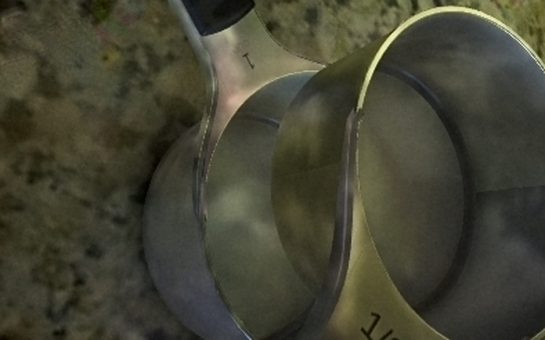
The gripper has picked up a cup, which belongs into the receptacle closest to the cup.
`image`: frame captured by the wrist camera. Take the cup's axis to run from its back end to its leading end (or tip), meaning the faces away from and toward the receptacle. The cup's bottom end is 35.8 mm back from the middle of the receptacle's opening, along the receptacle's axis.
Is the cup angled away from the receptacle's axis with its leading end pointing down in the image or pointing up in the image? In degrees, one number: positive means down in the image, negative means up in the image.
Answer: -1
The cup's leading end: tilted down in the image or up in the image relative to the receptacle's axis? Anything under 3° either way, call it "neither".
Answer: neither
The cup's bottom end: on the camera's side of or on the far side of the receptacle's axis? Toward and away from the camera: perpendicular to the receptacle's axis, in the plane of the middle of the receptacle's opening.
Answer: camera's side
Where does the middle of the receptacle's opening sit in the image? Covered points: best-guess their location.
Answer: (333, 211)
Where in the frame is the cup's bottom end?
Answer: (378, 187)
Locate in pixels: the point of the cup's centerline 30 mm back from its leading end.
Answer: (470, 173)
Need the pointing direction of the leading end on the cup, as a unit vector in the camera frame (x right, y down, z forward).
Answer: [-0.62, 0.23, 0.75]
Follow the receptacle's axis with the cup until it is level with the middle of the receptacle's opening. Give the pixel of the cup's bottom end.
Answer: (293, 203)
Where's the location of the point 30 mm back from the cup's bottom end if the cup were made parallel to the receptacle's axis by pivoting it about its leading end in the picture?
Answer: (472, 170)
